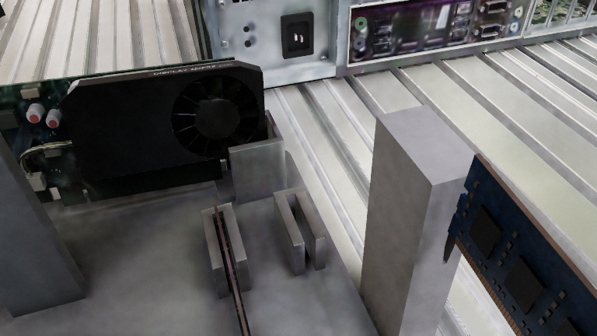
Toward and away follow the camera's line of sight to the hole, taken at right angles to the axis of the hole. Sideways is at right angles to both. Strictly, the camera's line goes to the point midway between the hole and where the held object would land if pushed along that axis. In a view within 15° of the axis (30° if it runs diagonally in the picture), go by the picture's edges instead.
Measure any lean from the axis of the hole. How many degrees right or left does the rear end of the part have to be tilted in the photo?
3° right.
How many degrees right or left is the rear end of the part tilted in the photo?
3° left.
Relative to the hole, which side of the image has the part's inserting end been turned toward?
Right
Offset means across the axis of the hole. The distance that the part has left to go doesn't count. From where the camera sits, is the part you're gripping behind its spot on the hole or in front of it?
In front
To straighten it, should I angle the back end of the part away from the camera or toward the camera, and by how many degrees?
Toward the camera, 2 degrees
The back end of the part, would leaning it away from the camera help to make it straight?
No
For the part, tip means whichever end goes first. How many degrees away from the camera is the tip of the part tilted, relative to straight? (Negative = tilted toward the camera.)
-2°
